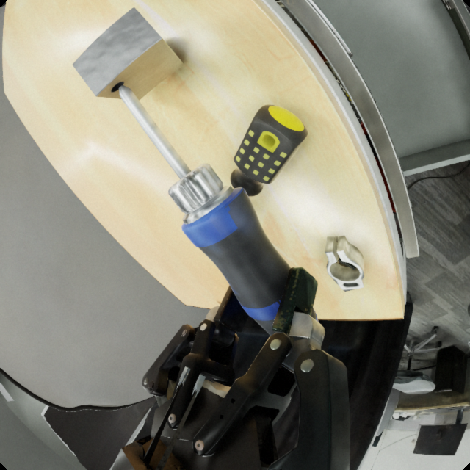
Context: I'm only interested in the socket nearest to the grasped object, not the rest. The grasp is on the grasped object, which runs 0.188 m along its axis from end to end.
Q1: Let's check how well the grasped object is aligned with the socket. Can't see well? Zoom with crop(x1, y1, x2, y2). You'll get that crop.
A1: crop(100, 40, 200, 140)
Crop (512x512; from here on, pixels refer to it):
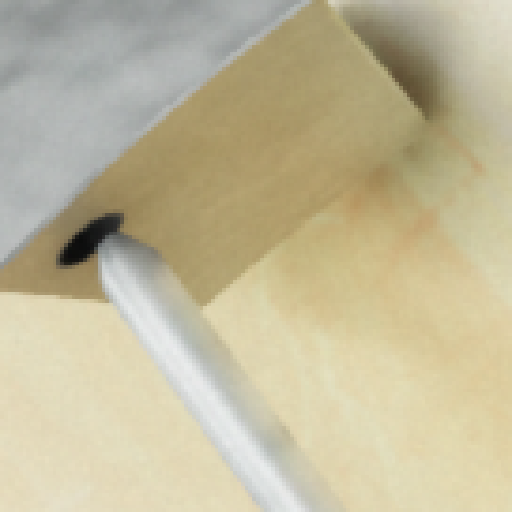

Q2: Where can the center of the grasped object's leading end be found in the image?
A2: [110, 242]

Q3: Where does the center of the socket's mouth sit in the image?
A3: [90, 240]

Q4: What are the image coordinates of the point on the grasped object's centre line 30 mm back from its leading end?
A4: [266, 468]

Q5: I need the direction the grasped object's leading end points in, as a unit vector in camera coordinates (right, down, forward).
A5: [-0.54, -0.77, -0.33]

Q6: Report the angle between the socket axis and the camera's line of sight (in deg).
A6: 67°

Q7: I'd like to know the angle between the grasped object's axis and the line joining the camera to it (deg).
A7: 62°

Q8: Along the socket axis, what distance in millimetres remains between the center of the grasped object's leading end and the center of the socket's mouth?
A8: 3 mm

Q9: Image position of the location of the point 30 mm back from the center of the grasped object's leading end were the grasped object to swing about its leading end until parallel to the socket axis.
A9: [284, 462]

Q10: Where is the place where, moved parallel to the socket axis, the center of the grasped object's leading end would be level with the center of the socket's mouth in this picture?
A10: [93, 220]

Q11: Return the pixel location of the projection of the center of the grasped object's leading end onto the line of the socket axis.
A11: [107, 261]

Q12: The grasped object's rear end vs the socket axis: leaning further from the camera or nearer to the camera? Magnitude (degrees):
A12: nearer, 6°

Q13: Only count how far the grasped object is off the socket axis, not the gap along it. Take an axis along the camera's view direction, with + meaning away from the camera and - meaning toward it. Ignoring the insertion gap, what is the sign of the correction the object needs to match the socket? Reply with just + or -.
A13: +

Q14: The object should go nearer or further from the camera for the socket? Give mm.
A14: Further, 4 mm.

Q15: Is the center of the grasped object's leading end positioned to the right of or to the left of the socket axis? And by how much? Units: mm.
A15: right, 1 mm

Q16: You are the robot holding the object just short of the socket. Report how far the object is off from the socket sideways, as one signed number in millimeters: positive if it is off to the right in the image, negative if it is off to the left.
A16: +1 mm

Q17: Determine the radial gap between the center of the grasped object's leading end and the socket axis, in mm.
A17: 4 mm
